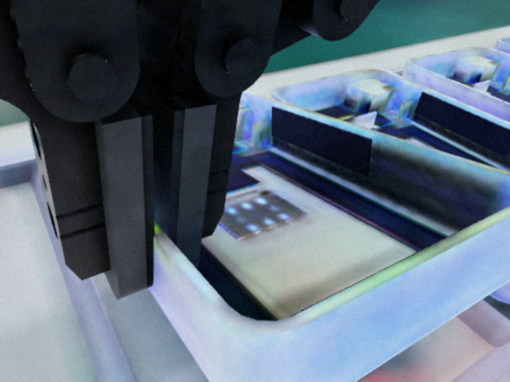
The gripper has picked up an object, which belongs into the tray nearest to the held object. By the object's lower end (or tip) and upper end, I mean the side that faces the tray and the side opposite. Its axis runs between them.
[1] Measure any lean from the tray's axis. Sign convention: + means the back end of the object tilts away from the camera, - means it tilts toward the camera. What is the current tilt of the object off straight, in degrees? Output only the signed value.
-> +11
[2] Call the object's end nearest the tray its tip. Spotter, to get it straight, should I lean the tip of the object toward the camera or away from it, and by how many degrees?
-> Away from the camera, 11°
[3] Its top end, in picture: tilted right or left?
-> left
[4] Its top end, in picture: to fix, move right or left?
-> right
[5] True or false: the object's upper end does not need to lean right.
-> false
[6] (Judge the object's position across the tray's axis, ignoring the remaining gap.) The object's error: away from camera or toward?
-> Toward the camera.
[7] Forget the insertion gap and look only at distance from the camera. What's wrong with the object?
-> Too close to the camera.
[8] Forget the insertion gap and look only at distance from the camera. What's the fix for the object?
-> Move it away from the camera.
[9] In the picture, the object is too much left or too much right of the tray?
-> Too much right
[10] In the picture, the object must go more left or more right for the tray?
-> More left
